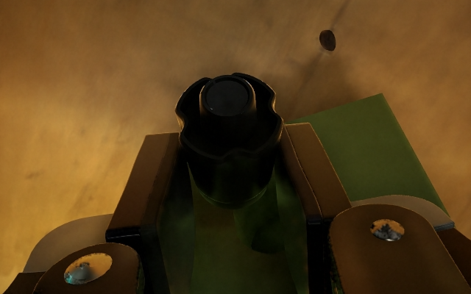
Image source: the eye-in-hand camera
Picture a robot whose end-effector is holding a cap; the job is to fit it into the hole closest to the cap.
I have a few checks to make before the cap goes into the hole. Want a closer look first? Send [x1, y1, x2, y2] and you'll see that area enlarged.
[100, 4, 390, 294]
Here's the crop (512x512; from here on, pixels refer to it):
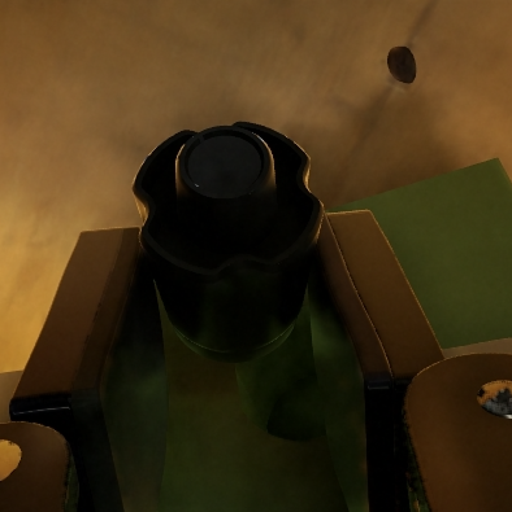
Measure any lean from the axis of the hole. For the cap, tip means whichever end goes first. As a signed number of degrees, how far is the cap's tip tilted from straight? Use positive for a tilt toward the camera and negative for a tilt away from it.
-14°
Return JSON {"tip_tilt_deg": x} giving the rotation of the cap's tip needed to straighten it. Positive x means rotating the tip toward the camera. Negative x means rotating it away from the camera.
{"tip_tilt_deg": 14}
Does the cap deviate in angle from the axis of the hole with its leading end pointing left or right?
left
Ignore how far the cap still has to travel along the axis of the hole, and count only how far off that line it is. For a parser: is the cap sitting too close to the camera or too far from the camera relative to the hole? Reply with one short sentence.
It is too far from the camera.
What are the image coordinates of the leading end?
(233, 304)
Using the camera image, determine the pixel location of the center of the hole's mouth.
(311, 367)
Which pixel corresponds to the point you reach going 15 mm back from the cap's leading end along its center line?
(229, 239)
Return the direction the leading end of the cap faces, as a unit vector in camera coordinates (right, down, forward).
[0.03, 0.51, 0.86]
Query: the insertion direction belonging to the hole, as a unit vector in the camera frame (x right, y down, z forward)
[0.27, 0.62, 0.74]
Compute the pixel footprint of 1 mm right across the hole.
7.7
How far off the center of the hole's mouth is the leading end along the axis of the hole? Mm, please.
13.4 mm
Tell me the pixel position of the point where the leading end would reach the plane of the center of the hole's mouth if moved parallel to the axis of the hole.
(261, 362)
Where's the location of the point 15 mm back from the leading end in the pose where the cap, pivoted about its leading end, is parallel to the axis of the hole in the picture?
(195, 224)
